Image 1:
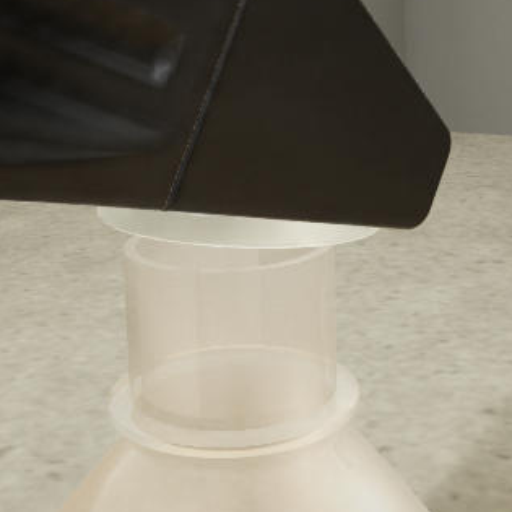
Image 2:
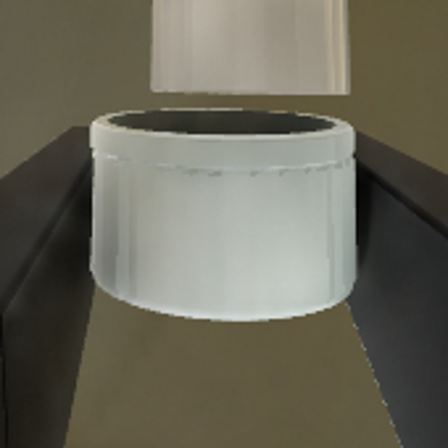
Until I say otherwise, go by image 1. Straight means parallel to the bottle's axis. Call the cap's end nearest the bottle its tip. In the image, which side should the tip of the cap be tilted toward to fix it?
Right
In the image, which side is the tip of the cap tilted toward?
Left
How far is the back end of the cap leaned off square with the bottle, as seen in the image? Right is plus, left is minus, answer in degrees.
5°
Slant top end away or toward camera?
toward
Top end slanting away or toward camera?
away
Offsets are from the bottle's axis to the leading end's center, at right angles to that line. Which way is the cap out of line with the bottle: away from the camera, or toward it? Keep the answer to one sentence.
It is out of line toward the camera.
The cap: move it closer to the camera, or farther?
Farther
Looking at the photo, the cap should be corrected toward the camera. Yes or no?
No
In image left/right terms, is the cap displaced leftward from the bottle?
No
